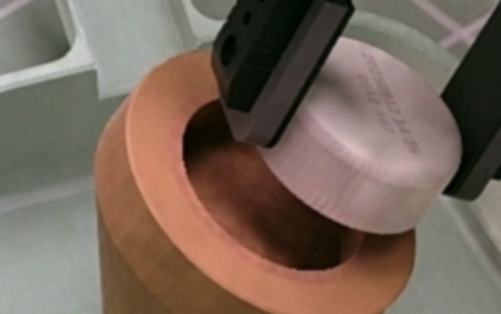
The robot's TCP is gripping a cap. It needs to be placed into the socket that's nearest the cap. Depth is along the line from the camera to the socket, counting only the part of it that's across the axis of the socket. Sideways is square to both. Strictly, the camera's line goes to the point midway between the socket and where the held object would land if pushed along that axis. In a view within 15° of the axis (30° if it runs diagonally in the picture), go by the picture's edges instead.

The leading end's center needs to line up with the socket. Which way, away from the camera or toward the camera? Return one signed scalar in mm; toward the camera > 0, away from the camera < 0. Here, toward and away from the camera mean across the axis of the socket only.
11.3
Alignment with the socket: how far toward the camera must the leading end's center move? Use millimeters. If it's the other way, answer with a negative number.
11.3
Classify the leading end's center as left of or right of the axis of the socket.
Right
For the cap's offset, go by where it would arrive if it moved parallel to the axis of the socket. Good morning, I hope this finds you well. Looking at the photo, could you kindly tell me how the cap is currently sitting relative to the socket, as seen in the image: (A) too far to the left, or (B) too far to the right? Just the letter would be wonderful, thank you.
B
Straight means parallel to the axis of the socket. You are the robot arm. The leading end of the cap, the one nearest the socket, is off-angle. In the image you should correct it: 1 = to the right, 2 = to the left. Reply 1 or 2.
2
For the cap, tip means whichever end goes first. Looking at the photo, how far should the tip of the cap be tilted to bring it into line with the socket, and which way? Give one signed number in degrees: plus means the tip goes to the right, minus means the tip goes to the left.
-5°
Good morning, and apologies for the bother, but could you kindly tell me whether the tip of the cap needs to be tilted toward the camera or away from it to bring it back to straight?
Away
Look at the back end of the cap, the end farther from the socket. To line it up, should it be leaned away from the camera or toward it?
Toward it
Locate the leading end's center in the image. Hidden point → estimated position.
(339, 159)
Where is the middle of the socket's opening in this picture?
(275, 182)
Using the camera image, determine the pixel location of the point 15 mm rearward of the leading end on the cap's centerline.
(375, 107)
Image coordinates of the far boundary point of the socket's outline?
(320, 132)
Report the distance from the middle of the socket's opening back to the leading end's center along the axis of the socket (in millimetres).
6.2 mm
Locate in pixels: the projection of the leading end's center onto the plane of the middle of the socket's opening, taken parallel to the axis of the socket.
(323, 177)
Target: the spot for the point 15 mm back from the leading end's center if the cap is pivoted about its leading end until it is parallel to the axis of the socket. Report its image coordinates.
(378, 115)
